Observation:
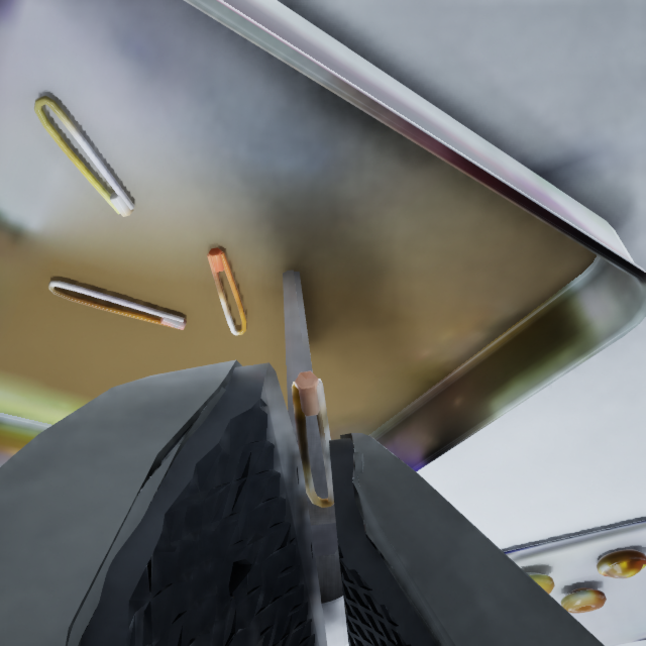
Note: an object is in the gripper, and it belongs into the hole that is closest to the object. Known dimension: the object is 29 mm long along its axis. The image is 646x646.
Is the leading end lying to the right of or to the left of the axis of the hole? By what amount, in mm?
right, 2.1 mm
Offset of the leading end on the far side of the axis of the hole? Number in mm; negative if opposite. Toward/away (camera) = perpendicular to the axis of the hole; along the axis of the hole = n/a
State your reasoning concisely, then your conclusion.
Leading end at (324,505), hole at (313,540)
Gap along the axis ≈ 1.1 mm
Pushed straight in, it lands at (325,508)
Its miss has a component of 29.6 px to the far side
Scale that way ≈ 7.29 px/mm
Offset = 29.6 / 7.29 = 4.1 mm
Answer: 4.1
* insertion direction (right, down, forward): [0.05, 0.65, 0.76]
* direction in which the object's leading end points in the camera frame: [0.06, 0.65, 0.76]
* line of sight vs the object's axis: 24 degrees
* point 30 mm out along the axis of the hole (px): (293,418)
